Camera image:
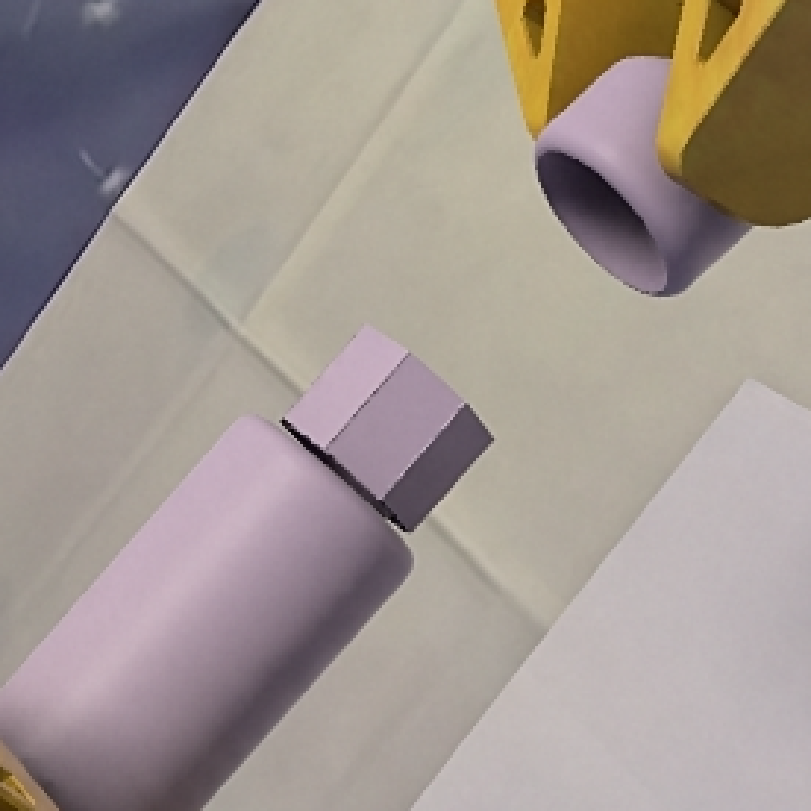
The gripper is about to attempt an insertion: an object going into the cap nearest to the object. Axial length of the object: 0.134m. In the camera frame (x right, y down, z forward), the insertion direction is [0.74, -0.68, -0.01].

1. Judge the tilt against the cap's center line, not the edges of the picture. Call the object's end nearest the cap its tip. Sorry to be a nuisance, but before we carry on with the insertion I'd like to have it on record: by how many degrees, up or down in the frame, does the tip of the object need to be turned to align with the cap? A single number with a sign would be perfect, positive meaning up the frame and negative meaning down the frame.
-5.9°
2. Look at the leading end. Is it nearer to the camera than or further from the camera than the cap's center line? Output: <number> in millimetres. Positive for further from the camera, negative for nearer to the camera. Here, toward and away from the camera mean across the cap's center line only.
-12
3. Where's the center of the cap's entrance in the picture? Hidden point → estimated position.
(601,222)
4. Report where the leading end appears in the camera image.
(425,384)
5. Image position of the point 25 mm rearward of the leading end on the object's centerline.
(246,587)
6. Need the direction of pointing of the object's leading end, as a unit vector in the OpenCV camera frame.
[0.66, -0.75, -0.04]
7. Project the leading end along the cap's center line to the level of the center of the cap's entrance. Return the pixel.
(635,190)
